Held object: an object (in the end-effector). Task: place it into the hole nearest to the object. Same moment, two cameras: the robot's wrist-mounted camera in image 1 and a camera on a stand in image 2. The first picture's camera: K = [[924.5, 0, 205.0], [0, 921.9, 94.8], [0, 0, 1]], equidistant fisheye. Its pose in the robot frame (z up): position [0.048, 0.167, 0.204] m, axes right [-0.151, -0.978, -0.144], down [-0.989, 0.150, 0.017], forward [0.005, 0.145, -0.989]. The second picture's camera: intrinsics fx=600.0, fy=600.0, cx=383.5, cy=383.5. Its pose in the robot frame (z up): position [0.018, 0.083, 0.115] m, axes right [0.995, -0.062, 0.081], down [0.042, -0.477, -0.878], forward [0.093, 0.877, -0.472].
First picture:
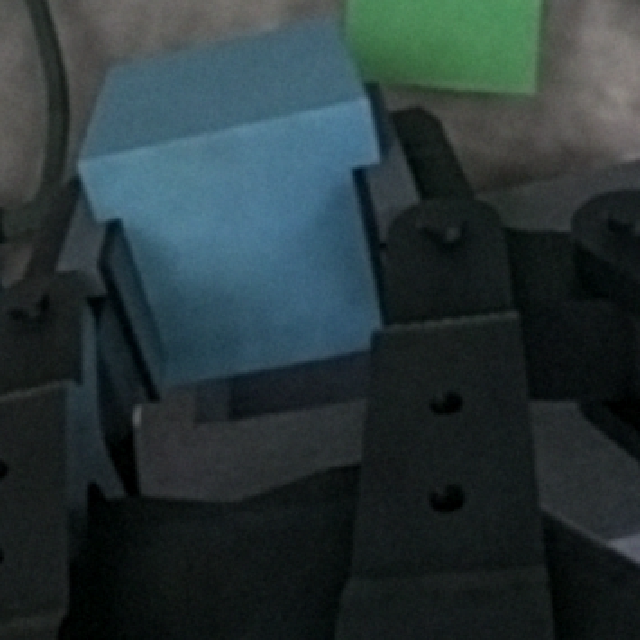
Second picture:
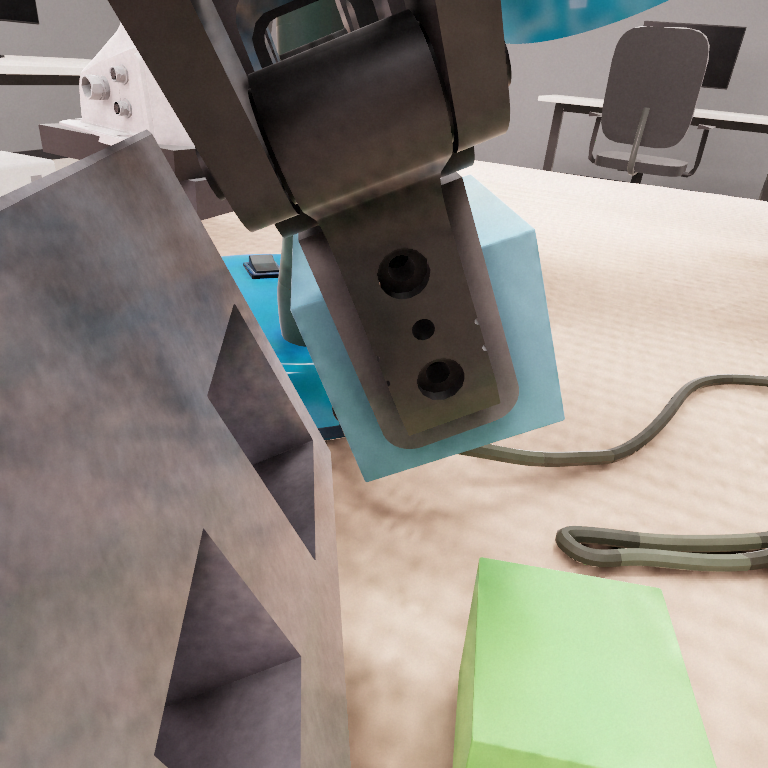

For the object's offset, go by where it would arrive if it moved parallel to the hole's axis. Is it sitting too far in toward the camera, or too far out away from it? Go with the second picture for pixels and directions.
Too far in toward the camera
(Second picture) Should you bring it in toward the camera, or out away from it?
Out away from it
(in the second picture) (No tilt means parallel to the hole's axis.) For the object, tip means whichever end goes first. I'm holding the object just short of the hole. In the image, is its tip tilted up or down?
Up
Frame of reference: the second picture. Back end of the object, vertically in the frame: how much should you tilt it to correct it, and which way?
4°, up
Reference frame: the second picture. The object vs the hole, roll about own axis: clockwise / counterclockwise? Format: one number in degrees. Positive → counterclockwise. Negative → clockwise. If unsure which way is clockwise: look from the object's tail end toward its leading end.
+2
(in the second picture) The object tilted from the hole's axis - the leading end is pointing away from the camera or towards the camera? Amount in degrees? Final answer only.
towards, 2 degrees
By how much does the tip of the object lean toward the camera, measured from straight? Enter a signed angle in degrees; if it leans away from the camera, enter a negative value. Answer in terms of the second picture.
2°
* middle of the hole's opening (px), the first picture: (308, 329)
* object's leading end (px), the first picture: (277, 295)
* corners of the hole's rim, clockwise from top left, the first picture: (203, 281), (404, 243), (436, 385), (192, 426)
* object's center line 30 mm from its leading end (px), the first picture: (233, 116)
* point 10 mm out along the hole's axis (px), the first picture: (296, 283)
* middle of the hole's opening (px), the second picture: (272, 423)
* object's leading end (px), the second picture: (326, 352)
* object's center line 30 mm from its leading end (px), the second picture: (487, 298)
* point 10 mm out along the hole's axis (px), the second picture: (321, 402)
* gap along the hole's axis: 14.7 mm
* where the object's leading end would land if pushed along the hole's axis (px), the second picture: (252, 383)
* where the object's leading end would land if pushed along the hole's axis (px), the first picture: (296, 364)
